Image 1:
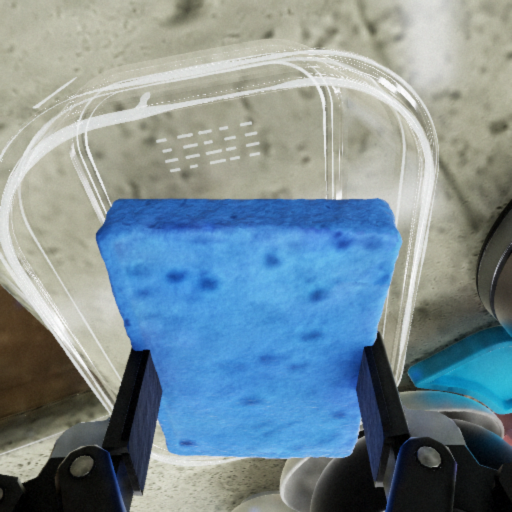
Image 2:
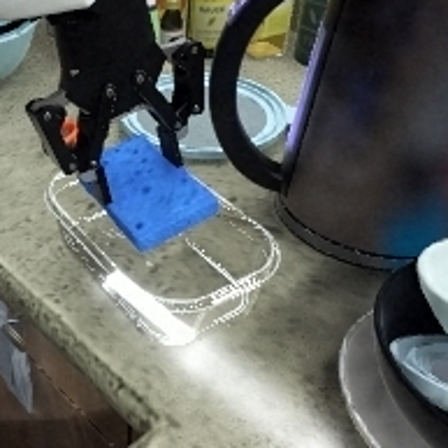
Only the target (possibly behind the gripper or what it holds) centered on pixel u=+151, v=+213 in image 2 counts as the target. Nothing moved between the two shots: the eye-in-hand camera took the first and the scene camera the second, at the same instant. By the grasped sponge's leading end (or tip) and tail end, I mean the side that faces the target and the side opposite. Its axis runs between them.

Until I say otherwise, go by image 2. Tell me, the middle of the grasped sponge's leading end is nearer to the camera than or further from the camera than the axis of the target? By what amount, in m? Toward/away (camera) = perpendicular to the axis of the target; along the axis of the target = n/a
0.0128 m further
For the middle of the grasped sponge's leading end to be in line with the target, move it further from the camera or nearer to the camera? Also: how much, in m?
0.0128 m nearer
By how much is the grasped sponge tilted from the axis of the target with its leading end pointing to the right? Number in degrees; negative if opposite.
11
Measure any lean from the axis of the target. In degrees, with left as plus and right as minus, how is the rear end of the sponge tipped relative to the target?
+11°
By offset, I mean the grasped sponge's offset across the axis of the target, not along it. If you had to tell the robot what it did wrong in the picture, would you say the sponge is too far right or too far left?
I'd say it's too far left.
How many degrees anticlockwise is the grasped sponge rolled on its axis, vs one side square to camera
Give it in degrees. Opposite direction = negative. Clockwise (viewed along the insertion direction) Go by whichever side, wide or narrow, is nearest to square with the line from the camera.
23
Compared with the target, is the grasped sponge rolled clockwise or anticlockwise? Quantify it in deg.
5° clockwise
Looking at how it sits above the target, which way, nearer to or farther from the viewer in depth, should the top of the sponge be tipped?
Away from the viewer
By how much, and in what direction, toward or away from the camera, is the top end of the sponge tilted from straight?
6° toward the camera
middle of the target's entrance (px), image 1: (251, 341)
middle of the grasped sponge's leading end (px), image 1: (256, 337)
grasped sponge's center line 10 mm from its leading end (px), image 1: (255, 363)
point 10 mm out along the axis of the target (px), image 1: (256, 364)
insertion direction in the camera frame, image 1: [-0.17, -0.66, 0.73]
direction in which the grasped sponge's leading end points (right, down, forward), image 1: [0.03, -0.66, 0.75]
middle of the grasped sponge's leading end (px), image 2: (142, 194)
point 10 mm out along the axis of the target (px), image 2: (151, 204)
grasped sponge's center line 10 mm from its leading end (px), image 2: (140, 185)
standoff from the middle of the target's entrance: 0.0098 m
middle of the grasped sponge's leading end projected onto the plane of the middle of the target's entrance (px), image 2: (142, 203)
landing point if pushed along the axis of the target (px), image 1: (251, 315)
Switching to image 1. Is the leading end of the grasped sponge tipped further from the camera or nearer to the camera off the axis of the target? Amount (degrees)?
2° further
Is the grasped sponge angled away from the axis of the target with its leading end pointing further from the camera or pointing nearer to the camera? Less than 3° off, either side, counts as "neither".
neither
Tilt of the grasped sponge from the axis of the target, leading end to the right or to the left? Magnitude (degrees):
12° right
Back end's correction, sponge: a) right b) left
a
